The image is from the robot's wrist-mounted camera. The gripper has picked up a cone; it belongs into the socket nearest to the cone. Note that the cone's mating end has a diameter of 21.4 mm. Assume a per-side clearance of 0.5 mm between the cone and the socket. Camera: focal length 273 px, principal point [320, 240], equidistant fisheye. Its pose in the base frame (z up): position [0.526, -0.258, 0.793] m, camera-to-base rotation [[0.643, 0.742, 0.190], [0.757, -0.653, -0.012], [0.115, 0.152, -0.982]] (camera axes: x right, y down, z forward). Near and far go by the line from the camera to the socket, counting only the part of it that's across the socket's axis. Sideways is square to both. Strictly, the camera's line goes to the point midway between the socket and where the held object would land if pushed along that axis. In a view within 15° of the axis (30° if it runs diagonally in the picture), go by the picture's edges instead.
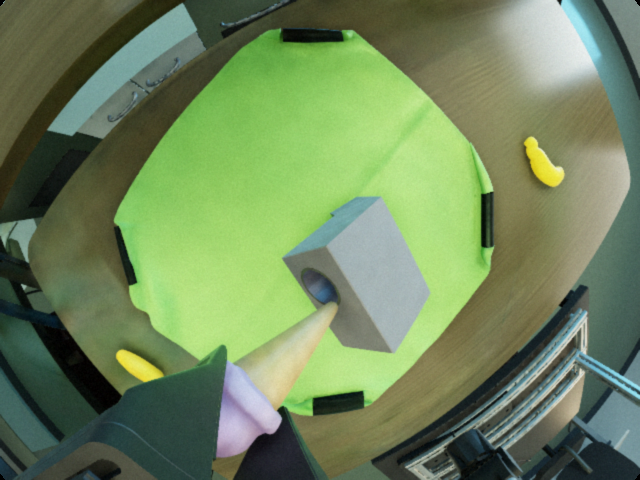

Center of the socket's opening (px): [320, 288]
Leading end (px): [335, 303]
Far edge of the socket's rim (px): [313, 295]
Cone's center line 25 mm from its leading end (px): [301, 339]
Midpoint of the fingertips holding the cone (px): [247, 387]
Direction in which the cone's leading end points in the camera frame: [0.65, -0.57, 0.51]
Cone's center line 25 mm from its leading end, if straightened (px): [302, 338]
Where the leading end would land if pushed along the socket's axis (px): [338, 300]
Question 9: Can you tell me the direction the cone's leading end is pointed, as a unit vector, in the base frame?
[0.09, 0.85, -0.51]
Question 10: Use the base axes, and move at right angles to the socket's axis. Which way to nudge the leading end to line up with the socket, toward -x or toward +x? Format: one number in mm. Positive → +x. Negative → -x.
-9.2
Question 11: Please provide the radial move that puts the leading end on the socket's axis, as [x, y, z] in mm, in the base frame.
[-9.2, -3.1, -6.1]
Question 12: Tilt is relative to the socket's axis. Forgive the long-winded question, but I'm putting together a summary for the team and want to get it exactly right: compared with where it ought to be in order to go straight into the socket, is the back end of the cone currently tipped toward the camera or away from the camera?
Away
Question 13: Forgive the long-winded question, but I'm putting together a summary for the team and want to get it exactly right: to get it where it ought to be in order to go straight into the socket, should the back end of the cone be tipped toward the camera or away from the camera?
Toward
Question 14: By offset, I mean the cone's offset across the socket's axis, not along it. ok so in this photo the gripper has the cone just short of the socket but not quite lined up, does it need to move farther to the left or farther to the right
farther to the left
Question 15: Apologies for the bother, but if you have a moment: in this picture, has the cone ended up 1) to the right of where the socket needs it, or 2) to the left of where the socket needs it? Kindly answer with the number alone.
1
